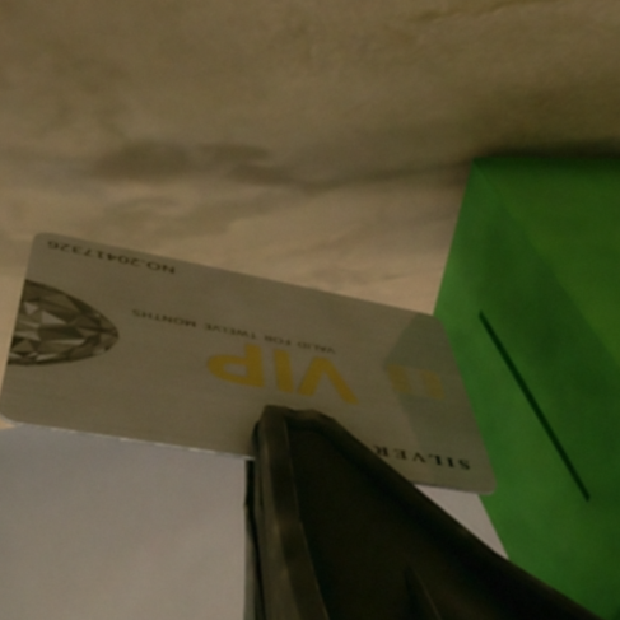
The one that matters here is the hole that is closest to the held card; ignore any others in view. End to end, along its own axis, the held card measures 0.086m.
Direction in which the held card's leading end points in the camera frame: [0.94, 0.15, 0.30]
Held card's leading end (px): x=466, y=397
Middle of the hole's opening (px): x=528, y=395
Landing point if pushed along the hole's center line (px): x=515, y=394

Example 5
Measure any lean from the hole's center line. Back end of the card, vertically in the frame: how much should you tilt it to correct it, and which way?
13°, down

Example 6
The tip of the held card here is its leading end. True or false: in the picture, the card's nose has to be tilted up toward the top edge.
True
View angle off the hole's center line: 62 degrees
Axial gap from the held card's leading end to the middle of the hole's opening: 10.8 mm

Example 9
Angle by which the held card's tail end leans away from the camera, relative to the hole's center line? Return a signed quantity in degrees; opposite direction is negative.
-1

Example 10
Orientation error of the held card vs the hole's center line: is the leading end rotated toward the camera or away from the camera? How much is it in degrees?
Away, 1 degree

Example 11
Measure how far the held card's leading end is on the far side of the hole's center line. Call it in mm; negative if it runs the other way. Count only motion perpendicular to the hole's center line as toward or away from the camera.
5.5

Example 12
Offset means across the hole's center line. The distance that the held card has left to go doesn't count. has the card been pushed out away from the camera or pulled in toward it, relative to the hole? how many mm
pushed out away from the camera, 5.5 mm
